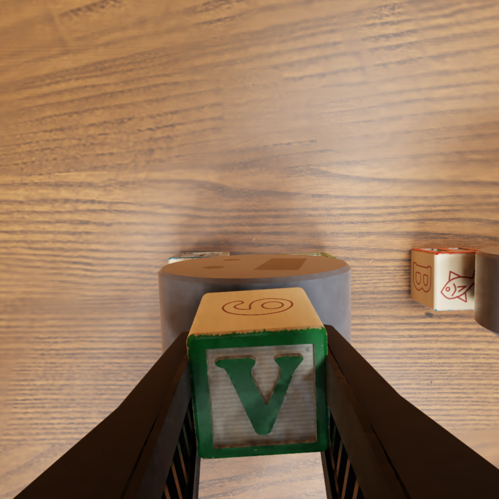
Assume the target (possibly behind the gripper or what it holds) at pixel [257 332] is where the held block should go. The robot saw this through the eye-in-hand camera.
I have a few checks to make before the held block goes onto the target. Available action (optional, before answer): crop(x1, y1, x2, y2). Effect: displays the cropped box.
crop(210, 260, 380, 430)
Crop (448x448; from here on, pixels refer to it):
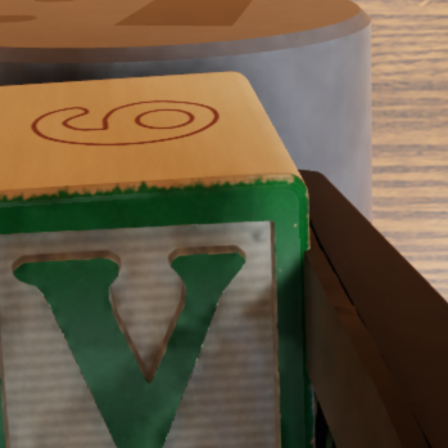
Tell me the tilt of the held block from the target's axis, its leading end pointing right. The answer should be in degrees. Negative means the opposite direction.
0
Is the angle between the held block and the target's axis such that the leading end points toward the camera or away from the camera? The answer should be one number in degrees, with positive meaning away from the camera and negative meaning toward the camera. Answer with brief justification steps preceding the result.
If it were straight, the held block would be seen about 19° from end-on
It's seen about 24° from end-on
Its tail end leans 24 - 19 = 5° away from the camera, so its leading end points toward the camera
Final answer: -5
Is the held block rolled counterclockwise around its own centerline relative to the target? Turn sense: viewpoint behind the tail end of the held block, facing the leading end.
yes
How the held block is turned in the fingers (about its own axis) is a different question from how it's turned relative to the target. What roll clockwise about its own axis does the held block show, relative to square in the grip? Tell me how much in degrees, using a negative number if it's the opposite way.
-1
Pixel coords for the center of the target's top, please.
(124,190)
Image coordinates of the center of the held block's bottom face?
(121,204)
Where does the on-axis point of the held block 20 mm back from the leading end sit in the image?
(127,296)
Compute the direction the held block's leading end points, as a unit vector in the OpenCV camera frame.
[-0.01, -0.18, 0.98]
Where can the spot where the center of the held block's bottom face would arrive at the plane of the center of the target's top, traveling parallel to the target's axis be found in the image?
(120,189)
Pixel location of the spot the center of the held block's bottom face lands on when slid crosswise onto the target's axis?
(126,204)
